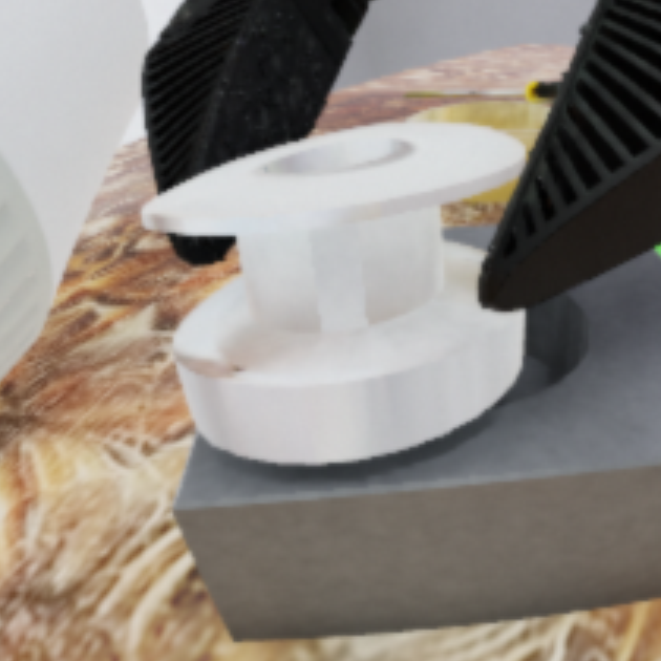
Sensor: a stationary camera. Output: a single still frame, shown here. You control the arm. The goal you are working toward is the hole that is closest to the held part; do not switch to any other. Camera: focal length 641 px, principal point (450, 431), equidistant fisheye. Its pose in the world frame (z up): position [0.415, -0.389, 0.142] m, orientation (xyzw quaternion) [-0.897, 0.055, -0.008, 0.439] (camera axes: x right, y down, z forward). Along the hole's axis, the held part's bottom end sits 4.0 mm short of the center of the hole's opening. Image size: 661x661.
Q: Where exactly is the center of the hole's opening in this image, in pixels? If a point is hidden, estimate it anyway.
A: (437, 326)
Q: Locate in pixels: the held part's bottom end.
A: (349, 351)
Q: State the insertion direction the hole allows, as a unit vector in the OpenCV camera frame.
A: [0.03, 0.79, 0.61]
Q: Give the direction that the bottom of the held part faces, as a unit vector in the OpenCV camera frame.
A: [0.03, 0.79, 0.61]
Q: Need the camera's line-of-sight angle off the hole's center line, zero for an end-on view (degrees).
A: 62
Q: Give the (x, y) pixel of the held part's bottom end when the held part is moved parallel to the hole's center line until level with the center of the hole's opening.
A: (352, 373)
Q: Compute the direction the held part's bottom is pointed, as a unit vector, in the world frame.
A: [0.00, 0.00, -1.00]
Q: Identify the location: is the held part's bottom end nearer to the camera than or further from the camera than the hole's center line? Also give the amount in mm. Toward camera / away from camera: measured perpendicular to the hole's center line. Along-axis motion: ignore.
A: 12.8 mm nearer
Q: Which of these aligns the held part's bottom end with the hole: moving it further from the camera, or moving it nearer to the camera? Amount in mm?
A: 12.8 mm further
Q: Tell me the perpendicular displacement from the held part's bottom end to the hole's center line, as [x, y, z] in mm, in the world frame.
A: [14.7, 12.9, 0.0]
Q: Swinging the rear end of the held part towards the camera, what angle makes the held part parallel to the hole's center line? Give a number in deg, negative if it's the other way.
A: 0
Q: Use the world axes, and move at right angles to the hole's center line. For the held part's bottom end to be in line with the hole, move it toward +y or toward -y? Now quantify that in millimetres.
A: 12.9 mm +y
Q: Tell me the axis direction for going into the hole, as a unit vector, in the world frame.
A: [0.00, 0.00, -1.00]
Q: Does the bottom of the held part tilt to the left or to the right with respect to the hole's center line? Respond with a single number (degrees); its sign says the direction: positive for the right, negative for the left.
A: 0
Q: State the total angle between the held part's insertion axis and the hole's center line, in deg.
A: 0
